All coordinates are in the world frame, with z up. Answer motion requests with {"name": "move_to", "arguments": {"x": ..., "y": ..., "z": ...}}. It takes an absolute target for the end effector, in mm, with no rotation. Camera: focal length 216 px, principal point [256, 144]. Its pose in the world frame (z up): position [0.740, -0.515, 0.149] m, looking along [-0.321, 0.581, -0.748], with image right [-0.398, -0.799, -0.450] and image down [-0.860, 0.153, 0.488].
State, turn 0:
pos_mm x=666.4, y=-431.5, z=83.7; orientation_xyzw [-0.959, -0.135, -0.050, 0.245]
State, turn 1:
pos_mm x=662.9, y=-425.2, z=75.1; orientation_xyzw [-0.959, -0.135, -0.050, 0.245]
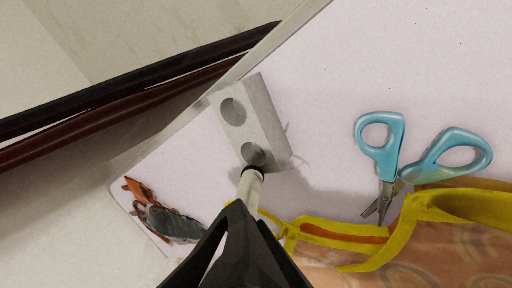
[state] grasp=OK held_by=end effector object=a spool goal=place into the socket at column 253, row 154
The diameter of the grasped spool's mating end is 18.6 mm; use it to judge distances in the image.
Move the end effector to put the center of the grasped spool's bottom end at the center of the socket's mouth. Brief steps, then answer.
Now at x=662.9, y=-425.2, z=75.1
Move by x=14.6, y=-4.3, z=-5.4
x: 662.9 + 14.6 = 677.5
y: -425.2 - 4.3 = -429.5
z: 75.1 - 5.4 = 69.7
So: {"name": "move_to", "arguments": {"x": 677.5, "y": -429.5, "z": 69.7}}
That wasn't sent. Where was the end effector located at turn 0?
x=666.4, y=-431.5, z=83.7
